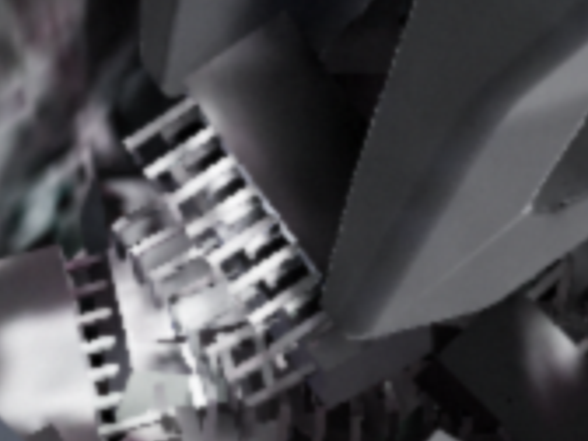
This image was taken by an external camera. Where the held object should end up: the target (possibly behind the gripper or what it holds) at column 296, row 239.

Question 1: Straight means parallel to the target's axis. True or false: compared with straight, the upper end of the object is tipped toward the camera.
True
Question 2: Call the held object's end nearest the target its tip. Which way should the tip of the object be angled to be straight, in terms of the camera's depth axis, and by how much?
Toward the camera, 18.1°
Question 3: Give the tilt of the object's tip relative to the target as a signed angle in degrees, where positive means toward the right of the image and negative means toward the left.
+3.8°
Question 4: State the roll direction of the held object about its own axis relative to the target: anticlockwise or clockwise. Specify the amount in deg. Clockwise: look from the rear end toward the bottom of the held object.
0.4 deg anticlockwise
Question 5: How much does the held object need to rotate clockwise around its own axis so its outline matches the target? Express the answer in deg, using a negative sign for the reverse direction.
+0.4
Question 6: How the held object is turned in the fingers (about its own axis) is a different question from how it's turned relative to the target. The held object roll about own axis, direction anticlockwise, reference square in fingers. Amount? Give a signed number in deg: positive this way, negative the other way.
-0.6
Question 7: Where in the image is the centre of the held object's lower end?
[290, 205]
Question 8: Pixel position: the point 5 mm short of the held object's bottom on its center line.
[282, 184]
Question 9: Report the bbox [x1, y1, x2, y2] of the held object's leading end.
[143, 44, 459, 369]
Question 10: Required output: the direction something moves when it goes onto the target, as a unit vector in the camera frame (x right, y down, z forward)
[0.16, 0.52, 0.84]
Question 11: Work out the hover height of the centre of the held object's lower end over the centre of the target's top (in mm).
4.1
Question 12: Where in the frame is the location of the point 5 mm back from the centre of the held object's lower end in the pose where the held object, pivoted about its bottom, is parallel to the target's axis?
[285, 163]
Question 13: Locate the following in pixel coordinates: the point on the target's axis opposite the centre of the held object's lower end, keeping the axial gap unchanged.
[293, 205]
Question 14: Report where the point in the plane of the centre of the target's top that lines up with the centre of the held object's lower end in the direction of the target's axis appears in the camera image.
[293, 238]
